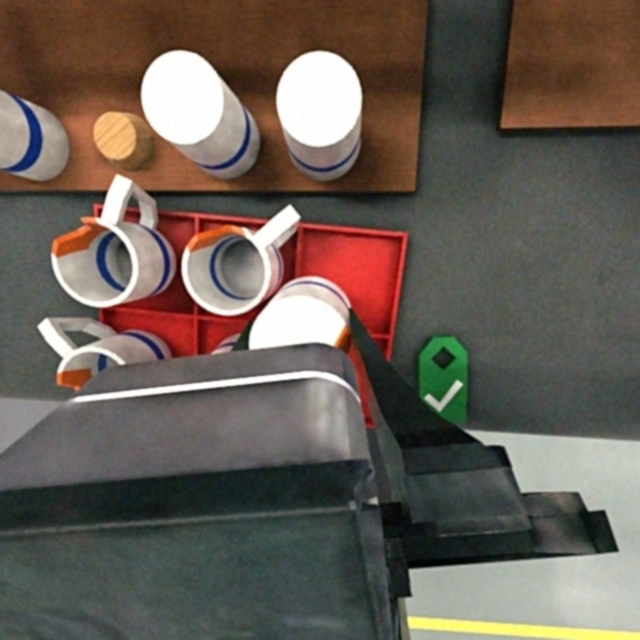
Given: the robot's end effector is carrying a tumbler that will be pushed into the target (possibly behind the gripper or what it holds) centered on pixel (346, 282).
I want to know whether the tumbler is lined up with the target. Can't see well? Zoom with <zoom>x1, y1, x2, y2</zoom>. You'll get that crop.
<zoom>160, 180, 410, 430</zoom>
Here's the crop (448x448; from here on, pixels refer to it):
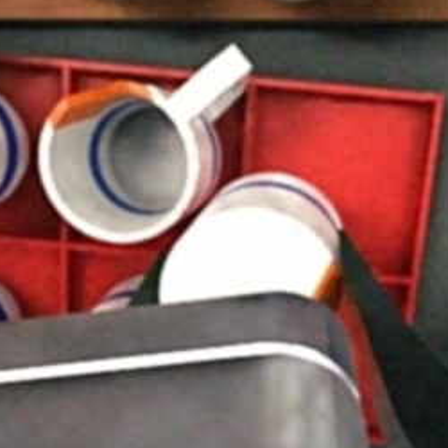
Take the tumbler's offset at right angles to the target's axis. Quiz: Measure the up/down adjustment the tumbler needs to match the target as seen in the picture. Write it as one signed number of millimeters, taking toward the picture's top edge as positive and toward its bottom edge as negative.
+17.8 mm
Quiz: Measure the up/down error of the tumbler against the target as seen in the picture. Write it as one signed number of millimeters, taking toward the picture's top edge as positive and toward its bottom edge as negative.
-17.8 mm
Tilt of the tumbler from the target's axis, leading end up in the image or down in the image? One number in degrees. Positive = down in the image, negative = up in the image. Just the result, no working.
0.6
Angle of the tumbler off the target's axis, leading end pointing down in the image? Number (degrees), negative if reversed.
0.6
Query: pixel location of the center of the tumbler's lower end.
[270, 247]
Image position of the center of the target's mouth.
[334, 184]
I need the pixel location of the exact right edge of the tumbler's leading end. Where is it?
[344, 248]
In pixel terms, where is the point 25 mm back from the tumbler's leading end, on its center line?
[264, 262]
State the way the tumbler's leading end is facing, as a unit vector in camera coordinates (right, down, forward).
[0.04, -0.20, 0.98]
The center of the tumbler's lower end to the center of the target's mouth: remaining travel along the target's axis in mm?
Unclear from nearly end-on: roughly 41 to 67 mm. A side view would settle it.
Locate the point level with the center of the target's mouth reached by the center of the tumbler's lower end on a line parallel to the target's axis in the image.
[279, 224]
